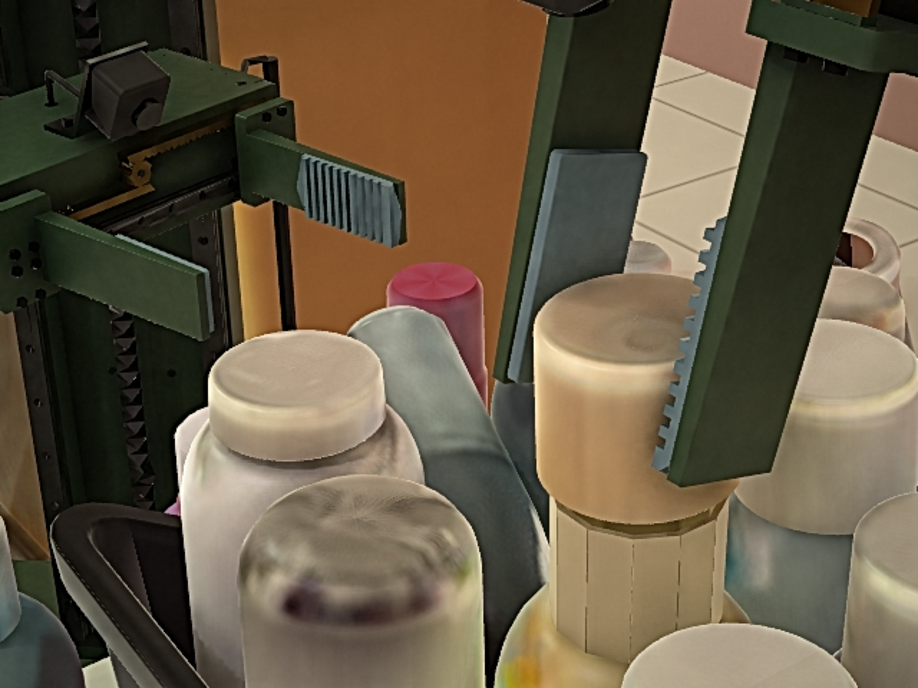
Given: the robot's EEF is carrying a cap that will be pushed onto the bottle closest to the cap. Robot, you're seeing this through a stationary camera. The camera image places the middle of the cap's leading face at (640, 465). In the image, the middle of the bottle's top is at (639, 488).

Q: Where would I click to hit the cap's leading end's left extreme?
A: (536, 464)
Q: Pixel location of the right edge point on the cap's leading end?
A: (745, 465)
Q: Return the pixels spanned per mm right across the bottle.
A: 5.3
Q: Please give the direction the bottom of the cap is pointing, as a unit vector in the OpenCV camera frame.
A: [0.07, 0.87, 0.49]
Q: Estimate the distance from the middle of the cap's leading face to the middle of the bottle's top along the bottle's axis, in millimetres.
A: 3.2 mm
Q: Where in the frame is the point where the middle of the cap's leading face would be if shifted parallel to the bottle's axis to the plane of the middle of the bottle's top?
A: (639, 479)
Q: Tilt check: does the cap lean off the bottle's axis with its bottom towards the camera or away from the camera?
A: away
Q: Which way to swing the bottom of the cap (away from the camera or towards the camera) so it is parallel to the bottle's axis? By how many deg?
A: towards, 2°
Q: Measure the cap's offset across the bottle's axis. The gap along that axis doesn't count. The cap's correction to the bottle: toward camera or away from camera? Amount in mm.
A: Toward camera, 3.3 mm.
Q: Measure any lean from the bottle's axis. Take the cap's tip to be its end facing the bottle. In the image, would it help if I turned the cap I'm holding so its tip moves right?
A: No
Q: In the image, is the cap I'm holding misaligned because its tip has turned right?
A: Yes
